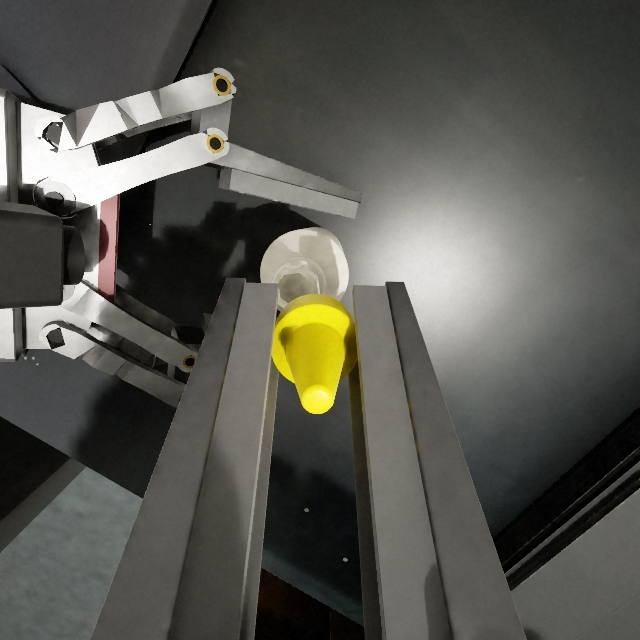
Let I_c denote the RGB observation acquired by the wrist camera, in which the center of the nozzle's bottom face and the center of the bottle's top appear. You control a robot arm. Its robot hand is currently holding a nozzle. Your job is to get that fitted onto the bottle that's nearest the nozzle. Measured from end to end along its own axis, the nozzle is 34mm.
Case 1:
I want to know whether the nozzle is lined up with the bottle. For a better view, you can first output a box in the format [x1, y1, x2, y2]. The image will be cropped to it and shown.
[220, 240, 420, 440]
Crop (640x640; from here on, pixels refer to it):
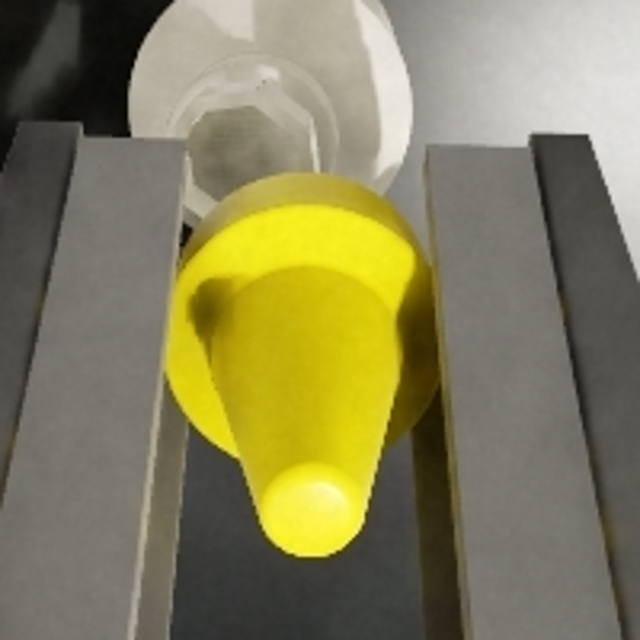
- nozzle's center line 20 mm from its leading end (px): x=307, y=399
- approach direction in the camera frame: [0.04, -0.28, 0.96]
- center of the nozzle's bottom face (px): x=303, y=293
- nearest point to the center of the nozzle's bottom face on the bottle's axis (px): x=210, y=219
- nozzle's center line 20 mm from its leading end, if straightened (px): x=287, y=395
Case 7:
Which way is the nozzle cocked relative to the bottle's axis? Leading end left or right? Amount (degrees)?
4° left
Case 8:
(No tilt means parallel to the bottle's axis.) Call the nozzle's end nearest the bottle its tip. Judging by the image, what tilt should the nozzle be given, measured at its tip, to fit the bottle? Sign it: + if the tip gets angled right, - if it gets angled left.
4°
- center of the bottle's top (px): x=236, y=169
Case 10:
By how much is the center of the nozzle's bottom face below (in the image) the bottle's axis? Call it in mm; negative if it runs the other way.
6.0
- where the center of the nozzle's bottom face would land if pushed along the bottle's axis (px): x=313, y=231
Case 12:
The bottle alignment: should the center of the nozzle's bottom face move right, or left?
left
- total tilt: 4°
